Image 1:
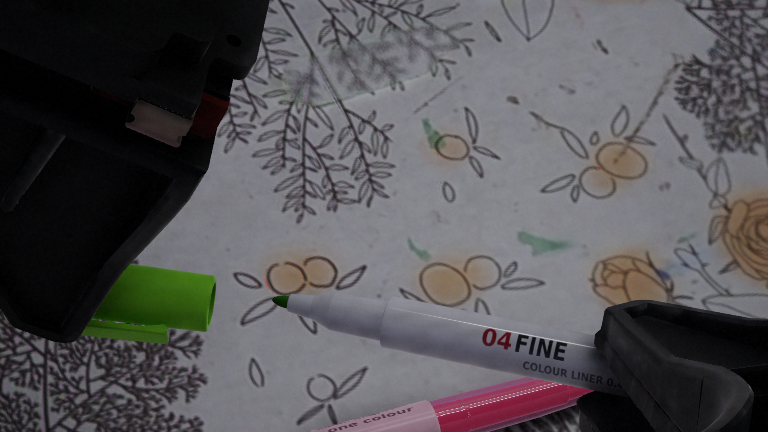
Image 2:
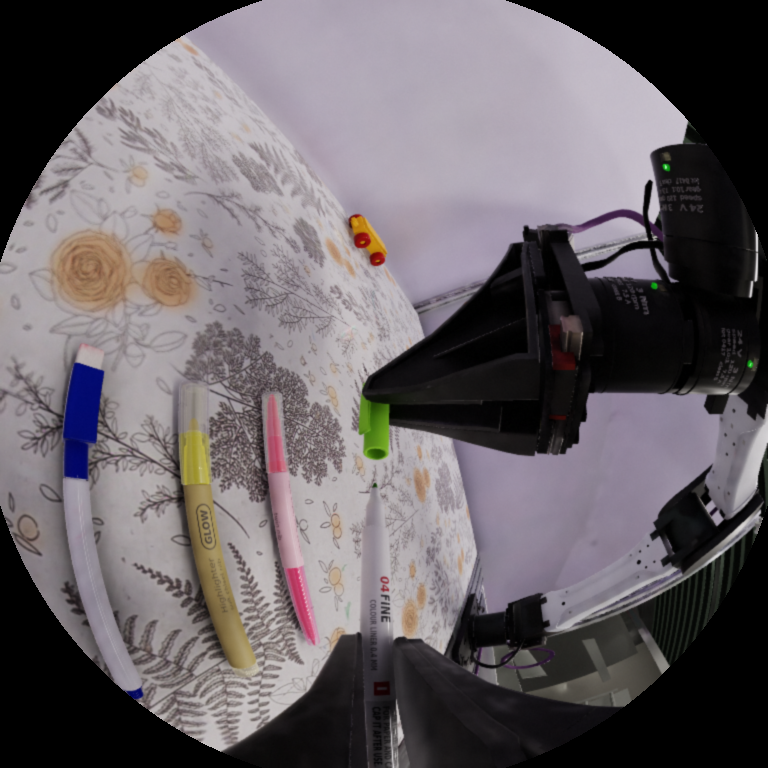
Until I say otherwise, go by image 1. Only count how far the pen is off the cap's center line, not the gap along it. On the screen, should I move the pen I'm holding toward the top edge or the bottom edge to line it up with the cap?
bottom
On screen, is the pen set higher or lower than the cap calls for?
higher
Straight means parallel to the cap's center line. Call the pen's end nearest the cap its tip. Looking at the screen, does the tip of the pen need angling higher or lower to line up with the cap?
Lower
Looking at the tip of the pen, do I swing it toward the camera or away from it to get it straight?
Toward
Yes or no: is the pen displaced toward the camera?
No
